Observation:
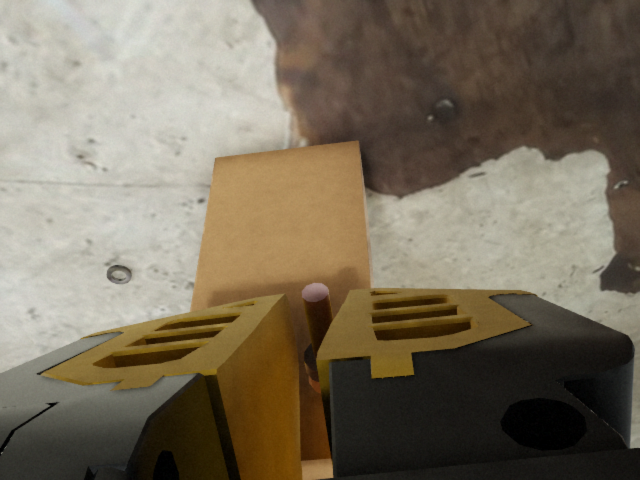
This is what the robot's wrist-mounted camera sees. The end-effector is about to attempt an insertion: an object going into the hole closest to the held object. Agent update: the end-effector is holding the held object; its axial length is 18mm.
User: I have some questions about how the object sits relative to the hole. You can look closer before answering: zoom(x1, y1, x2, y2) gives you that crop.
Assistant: zoom(250, 260, 440, 450)
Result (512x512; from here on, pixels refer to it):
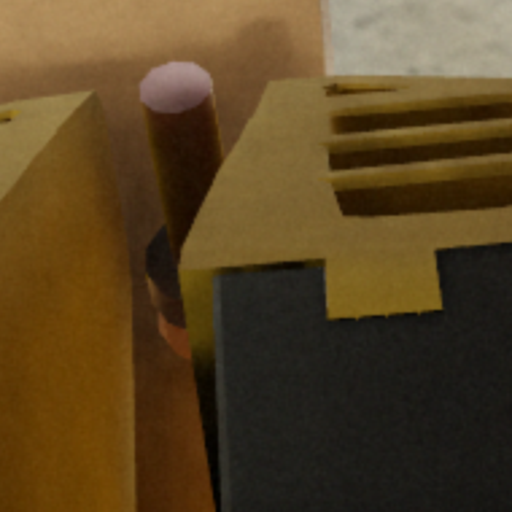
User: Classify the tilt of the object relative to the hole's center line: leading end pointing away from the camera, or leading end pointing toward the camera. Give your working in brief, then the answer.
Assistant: Leading end at (212, 284)
10 mm back along its center line: (190, 180)
If it were straight, that would be at (191, 188)
The difference has a component of 7.3 px away from the camera
At about 12.06 px/mm, that's 7.3 / 12.06 = 0.6 mm
Its tail end leans asin(0.6 / 10) = 3° that way, so its leading end points toward the camera
Final answer: Toward
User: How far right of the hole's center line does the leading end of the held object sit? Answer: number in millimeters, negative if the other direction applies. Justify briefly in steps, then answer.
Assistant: Leading end at (212, 284), hole at (225, 308)
Gap along the axis ≈ 2.7 mm
Pushed straight in, it lands at (217, 308)
Its miss has a component of 7.7 px left
Scale that way ≈ 14.8 px/mm
Offset = 7.7 / 14.8 = 0.5 mm
Final answer: -0.5
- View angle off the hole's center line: 37°
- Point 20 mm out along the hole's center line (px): (184, 110)
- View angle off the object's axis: 41°
